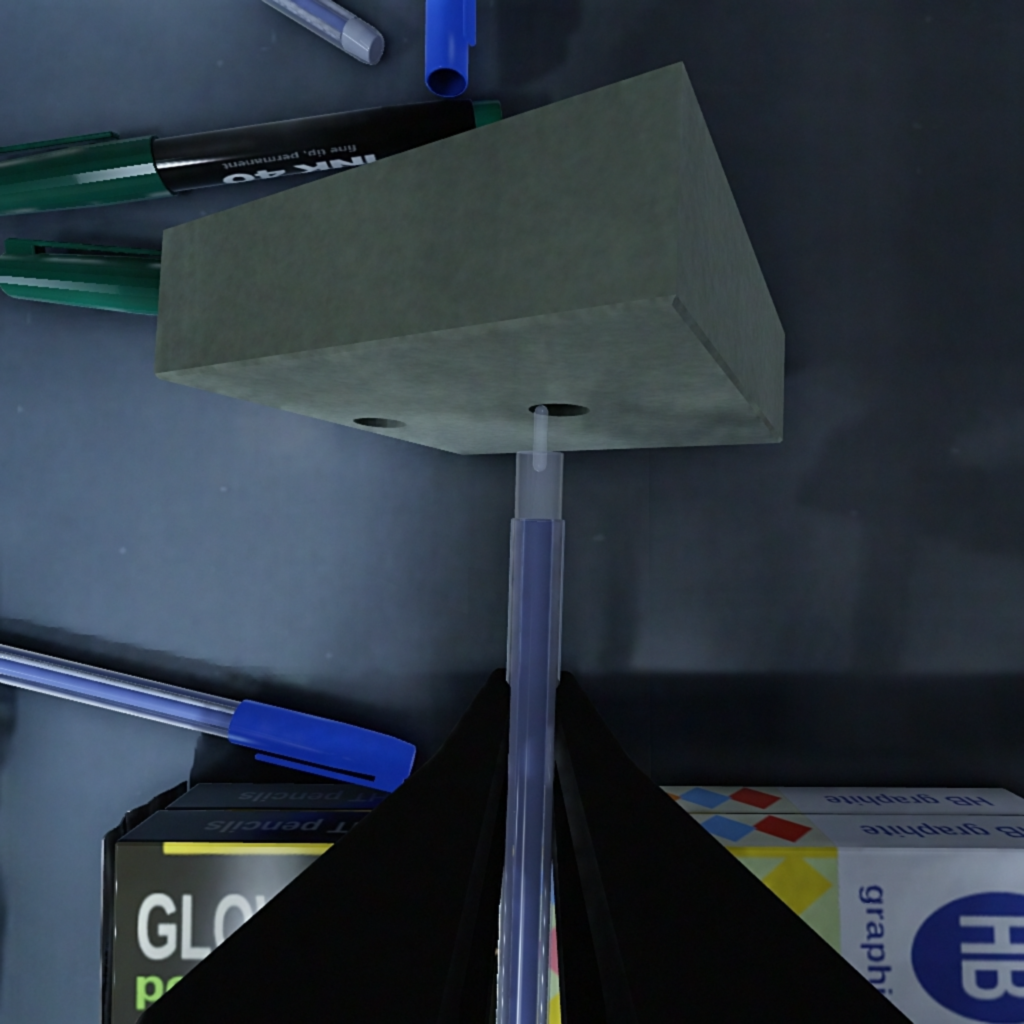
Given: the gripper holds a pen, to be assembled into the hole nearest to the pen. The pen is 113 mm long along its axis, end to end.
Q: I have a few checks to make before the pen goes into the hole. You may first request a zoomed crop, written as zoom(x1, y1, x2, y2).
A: zoom(410, 320, 690, 600)
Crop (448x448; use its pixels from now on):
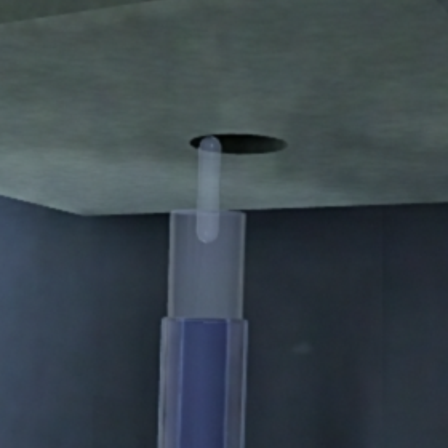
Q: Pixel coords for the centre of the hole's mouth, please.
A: (238, 144)
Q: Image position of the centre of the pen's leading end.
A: (210, 136)
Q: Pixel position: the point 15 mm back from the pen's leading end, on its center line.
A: (206, 284)
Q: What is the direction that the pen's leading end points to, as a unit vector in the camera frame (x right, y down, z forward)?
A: [0.03, -1.00, -0.01]
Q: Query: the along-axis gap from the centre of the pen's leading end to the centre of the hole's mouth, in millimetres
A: 0.2
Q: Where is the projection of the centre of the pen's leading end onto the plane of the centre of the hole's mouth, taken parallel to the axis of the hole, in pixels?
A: (210, 134)
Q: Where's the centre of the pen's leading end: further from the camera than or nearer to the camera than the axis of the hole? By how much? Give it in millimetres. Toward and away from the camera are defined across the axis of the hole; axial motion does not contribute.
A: 4.4 mm nearer
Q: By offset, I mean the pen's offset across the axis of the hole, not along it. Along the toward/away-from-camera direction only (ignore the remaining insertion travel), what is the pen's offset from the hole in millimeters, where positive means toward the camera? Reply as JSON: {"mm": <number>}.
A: {"mm": 4.4}
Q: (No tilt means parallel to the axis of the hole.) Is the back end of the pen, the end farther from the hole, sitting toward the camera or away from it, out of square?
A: Away from it
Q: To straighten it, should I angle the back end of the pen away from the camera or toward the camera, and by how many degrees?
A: Toward the camera, 3 degrees
